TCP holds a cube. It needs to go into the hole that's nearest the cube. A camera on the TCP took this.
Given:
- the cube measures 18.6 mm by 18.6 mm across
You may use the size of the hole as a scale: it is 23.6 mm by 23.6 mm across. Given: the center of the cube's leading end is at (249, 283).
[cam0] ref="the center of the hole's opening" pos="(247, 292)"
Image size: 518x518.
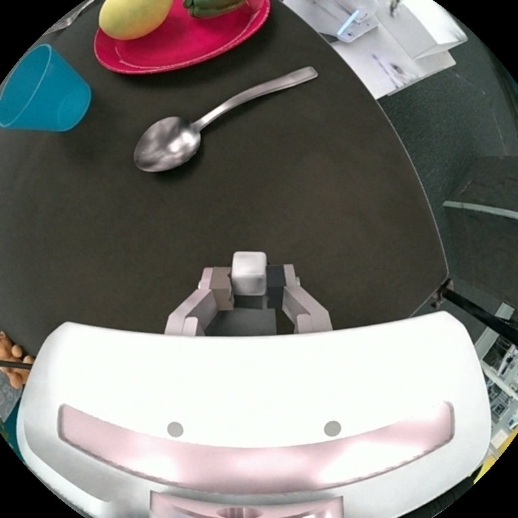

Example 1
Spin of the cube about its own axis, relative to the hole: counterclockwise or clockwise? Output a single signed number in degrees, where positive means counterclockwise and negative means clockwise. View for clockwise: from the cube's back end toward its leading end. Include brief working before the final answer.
Across its leading end, its midline runs from (234, 283) to (264, 284)
Matched to the hole, that would run from (234, 283) to (264, 284)
So it's rolled about 0°
Answer: 0
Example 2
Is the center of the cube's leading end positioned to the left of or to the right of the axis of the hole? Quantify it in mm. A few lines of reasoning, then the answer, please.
Leading end at (249, 283), hole at (247, 292)
Gap along the axis ≈ 12.0 mm
Pushed straight in, it lands at (246, 294)
Its miss has a component of 0.4 px left
Scale that way ≈ 1.56 px/mm
Offset = 0.4 / 1.56 = 0.3 mm
Answer: Left, 0.3 mm
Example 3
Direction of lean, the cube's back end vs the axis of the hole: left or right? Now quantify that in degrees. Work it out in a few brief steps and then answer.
Leading end at (249, 283)
10 mm back along its center line: (249, 272)
If it were straight, that would be at (252, 273)
The difference has a component of 2.6 px left
At about 1.78 px/mm, that's 2.6 / 1.78 = 1.5 mm
Its back end leans asin(1.5 / 10) = 9° that way, so its leading end points right
Answer: Left, 9 degrees
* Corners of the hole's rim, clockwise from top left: (230, 276), (265, 279), (266, 310), (228, 306)
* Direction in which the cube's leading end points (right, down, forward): [-0.04, 0.71, 0.71]
